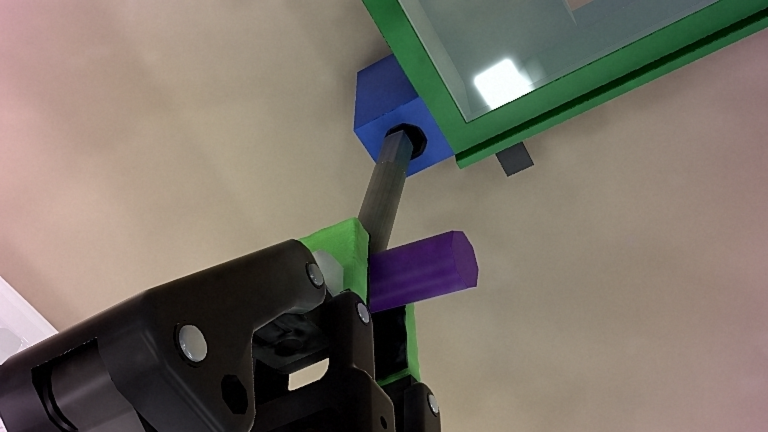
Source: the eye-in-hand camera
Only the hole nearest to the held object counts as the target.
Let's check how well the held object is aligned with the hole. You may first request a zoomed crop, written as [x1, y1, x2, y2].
[340, 80, 460, 200]
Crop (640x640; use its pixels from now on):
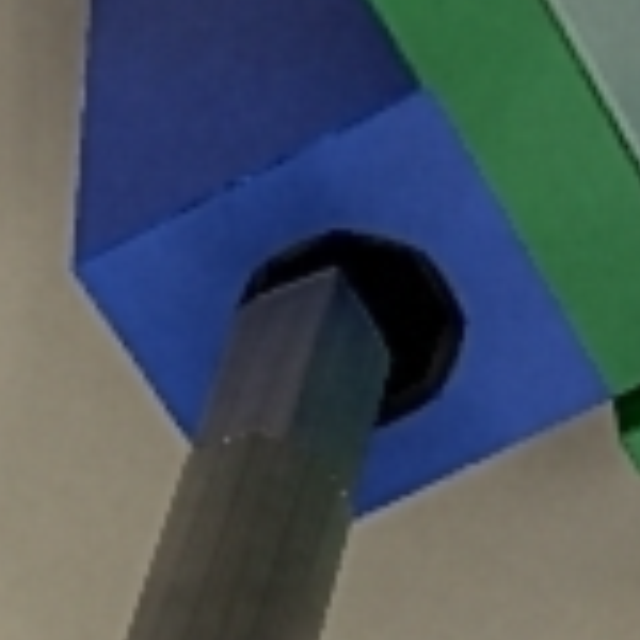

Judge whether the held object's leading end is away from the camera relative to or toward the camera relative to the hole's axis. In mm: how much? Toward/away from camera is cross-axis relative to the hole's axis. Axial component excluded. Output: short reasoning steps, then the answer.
Leading end at (321, 312), hole at (347, 333)
Gap along the axis ≈ 3.9 mm
Pushed straight in, it lands at (319, 283)
Its miss has a component of 51.1 px toward the camera
Scale that way ≈ 12.68 px/mm
Offset = 51.1 / 12.68 = 4.0 mm
Answer: Toward, 4.0 mm

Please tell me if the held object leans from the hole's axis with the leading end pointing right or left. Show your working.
Leading end at (321, 312)
30 mm back along its center line: (237, 589)
If it were straight, that would be at (332, 564)
The difference has a component of 96.2 px left
At about 16.44 px/mm, that's 96.2 / 16.44 = 5.9 mm
Its tail end leans asin(5.9 / 30) = 11° that way, so its leading end points right
Answer: Right

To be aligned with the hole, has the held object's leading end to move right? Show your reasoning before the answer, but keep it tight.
Leading end at (321, 312), hole at (347, 333)
Gap along the axis ≈ 3.9 mm
Pushed straight in, it lands at (319, 283)
Its miss has a component of 25.6 px left
Scale that way ≈ 14.6 px/mm
Offset = 25.6 / 14.6 = 1.8 mm
Answer: Yes

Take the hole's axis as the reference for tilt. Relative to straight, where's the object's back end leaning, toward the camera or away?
It's leaning away from the camera.

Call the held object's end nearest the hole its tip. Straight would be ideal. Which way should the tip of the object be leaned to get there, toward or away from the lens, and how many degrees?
Away from the lens, 4°

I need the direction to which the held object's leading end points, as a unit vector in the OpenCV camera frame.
[0.19, -0.65, 0.74]

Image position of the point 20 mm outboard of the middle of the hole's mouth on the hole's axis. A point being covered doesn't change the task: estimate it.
(356, 493)

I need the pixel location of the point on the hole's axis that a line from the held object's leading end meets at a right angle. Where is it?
(349, 362)
